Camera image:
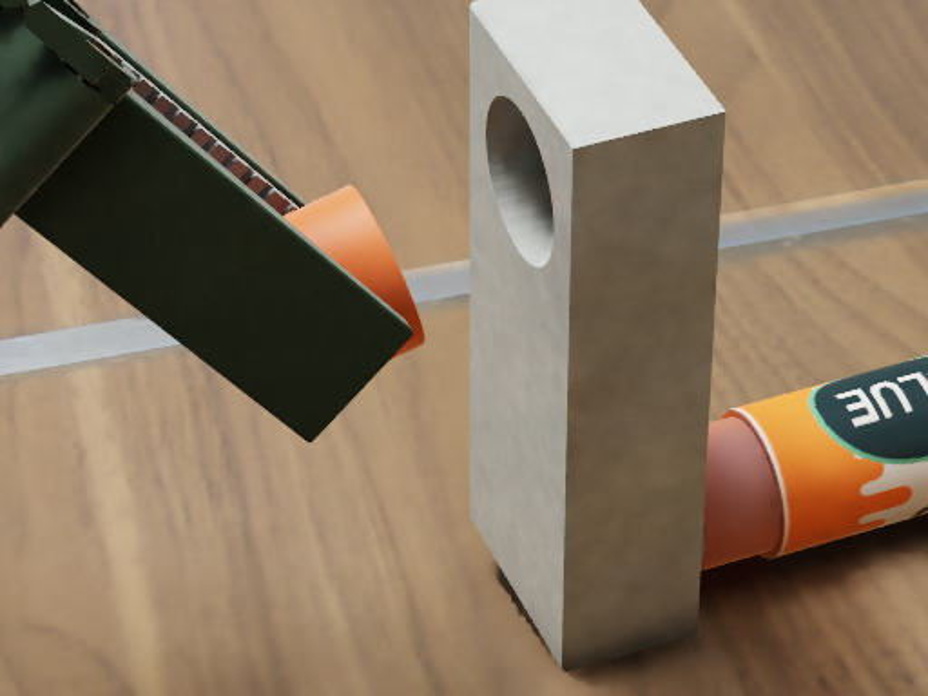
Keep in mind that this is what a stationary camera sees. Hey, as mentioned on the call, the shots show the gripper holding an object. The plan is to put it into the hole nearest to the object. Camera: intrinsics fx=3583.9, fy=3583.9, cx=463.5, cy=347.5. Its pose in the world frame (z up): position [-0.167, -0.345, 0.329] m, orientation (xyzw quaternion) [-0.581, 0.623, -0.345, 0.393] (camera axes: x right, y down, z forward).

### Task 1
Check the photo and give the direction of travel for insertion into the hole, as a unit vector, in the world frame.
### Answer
[0.35, -0.94, 0.00]
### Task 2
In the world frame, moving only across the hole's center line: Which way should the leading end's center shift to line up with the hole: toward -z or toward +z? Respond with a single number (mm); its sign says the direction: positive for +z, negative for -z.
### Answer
4.4
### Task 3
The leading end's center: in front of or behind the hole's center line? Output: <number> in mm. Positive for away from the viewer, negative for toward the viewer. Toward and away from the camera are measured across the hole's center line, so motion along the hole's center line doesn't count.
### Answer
-5.6
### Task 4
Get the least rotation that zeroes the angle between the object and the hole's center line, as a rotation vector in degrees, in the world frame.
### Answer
[13, 5, 3]
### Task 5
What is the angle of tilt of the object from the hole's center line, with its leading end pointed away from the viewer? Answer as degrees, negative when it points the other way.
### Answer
-9
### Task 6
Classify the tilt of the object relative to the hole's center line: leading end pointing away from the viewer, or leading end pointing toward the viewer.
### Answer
toward
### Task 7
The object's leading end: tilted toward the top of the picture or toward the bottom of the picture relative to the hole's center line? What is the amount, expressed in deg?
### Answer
11° up
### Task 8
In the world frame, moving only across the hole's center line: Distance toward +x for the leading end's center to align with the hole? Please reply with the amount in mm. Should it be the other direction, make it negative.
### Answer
7.9
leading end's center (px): [387, 264]
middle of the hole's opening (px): [519, 181]
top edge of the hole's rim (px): [498, 95]
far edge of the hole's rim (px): [493, 188]
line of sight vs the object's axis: 84°
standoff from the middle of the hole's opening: 26.1 mm
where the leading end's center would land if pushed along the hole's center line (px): [541, 225]
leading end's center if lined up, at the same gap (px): [366, 219]
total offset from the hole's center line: 9.5 mm
